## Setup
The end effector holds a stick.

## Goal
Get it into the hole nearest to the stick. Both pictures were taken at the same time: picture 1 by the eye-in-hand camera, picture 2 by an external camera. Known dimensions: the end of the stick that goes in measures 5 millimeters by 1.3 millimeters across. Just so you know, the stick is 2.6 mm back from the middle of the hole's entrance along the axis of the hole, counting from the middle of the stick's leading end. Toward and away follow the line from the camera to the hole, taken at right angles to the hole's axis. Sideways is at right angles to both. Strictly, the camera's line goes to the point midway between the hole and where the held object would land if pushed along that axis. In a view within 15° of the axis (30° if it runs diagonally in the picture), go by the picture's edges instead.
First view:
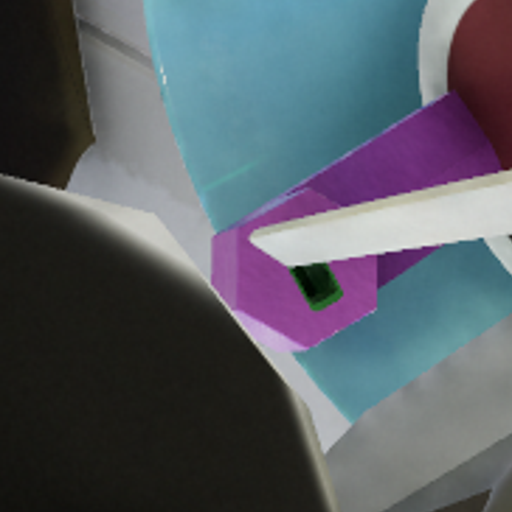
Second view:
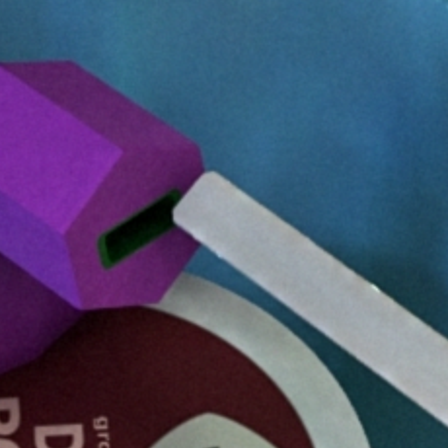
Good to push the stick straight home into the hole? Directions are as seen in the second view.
Not yet. Swing the stick's back end 2° toward the top of the picture, pivoting on its leading end. Turn it 27° clockwise, as seen from its back end. Move the stick 4.2 mm toward the bottom of the picture. Then slide it straight in.
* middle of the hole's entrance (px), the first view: x=308, y=268
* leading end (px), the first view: x=272, y=248
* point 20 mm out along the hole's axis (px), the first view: x=352, y=258
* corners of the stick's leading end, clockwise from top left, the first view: x=254, y=228, x=298, y=257, x=290, y=268, x=246, y=239
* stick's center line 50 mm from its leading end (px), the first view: x=414, y=224
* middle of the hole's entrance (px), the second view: x=141, y=228
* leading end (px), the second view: x=192, y=195
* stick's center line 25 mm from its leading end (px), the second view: x=403, y=355
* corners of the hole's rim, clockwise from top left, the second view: x=103, y=236, x=172, y=192, x=178, y=221, x=110, y=265
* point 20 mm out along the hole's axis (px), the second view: x=310, y=347
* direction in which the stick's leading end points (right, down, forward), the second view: [-0.62, -0.46, 0.63]
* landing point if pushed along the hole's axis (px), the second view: x=171, y=180
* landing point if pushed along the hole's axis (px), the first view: x=267, y=249
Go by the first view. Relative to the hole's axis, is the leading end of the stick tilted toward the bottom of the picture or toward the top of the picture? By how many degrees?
up, 1°
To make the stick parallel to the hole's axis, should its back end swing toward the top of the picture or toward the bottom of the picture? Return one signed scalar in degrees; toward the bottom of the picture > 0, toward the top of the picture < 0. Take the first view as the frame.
-1
